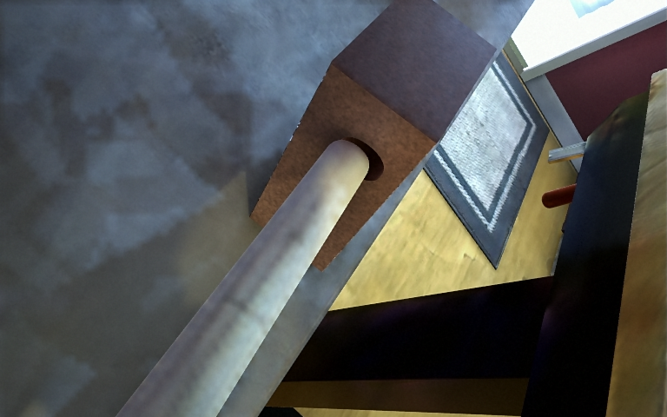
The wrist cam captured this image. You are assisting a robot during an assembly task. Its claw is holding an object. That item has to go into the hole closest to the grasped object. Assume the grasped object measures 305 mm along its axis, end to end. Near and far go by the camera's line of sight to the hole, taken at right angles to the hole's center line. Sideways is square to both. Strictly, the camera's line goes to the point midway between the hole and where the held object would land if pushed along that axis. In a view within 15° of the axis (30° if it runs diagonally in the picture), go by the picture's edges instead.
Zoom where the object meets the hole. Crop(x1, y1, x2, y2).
crop(250, 110, 400, 260)
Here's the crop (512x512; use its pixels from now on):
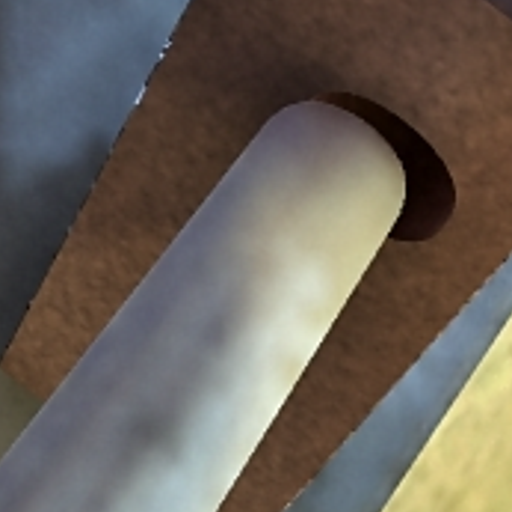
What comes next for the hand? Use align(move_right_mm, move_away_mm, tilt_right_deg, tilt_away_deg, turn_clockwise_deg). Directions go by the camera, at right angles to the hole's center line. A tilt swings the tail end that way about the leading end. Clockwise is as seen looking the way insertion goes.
align(2.3, 1.5, -3, 9, 0)
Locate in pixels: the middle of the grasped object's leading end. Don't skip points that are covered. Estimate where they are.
[347, 147]
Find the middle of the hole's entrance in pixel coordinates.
[373, 168]
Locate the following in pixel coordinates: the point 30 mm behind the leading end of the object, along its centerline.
[171, 404]
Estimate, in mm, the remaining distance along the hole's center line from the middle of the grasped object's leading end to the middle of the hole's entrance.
1.4 mm
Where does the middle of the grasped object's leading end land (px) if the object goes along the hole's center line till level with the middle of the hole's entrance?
[356, 136]
